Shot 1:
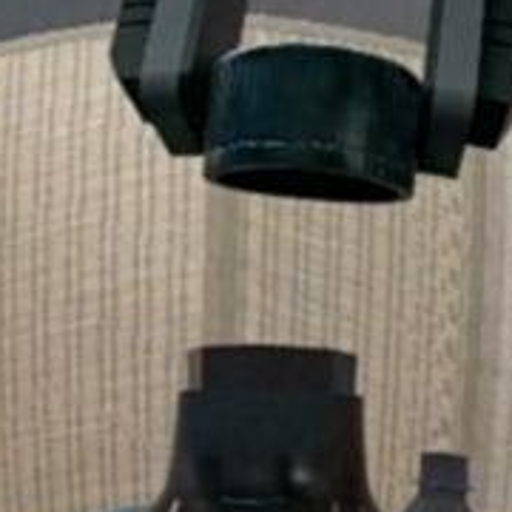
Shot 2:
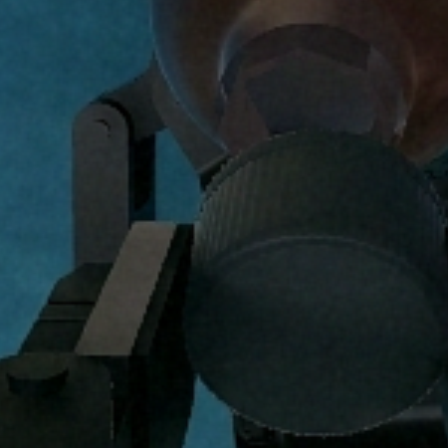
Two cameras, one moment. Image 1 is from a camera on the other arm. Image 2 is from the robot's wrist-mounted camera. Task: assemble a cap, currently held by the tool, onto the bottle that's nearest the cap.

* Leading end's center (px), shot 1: (308,186)
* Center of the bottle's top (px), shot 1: (272,350)
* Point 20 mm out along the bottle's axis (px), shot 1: (277,222)
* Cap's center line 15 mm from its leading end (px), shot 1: (316,95)
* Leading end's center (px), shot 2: (321,232)
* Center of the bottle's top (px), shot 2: (306,130)
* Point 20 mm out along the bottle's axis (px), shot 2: (290,202)
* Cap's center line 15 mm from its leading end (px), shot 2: (318,316)
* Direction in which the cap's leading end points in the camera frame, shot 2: [0.02, -0.46, 0.89]
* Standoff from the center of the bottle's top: 25.6 mm
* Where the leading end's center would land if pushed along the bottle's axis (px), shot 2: (337,135)
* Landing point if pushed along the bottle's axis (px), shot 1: (301,351)
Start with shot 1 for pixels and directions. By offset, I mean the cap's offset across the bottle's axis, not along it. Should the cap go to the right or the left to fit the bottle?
It should go to the left.
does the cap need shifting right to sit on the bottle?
no
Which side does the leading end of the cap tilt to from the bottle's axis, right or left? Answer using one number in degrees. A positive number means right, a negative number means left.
-3
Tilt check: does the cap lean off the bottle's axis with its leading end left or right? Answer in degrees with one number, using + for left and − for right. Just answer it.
+3
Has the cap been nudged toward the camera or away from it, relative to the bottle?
Toward it
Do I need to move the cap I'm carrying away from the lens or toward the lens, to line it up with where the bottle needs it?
I need to move it away from the lens.
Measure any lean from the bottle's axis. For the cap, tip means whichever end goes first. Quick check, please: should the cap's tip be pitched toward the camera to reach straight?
Yes
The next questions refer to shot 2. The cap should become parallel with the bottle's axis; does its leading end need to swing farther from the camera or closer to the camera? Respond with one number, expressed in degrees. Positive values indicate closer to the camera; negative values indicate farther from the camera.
-6
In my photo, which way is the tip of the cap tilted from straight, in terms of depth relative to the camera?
Toward the camera
